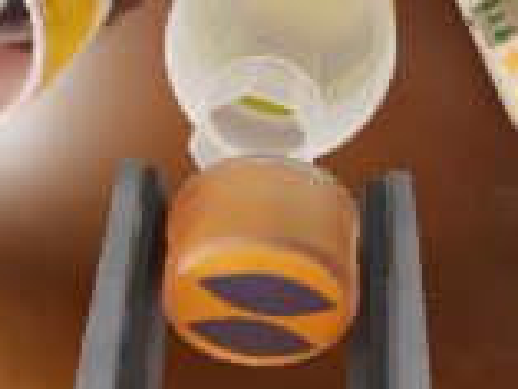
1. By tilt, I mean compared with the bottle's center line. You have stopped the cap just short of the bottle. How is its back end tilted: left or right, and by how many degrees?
Right, 5.5°

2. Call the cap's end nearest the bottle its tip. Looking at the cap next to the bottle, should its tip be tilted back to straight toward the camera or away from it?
Its tip should be tilted back away from the camera.

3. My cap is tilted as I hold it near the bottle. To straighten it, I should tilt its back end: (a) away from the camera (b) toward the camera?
b

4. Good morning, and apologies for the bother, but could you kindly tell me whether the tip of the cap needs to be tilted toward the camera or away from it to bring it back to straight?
Away

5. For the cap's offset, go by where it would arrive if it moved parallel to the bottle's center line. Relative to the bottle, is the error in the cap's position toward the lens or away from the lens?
Toward the lens

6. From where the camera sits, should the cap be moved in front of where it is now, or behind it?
behind

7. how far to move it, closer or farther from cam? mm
farther, 2.7 mm

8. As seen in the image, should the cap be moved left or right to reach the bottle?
Left

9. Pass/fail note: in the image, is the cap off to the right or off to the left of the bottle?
Off to the right

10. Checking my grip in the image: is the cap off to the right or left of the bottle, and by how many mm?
Right, 5.7 mm
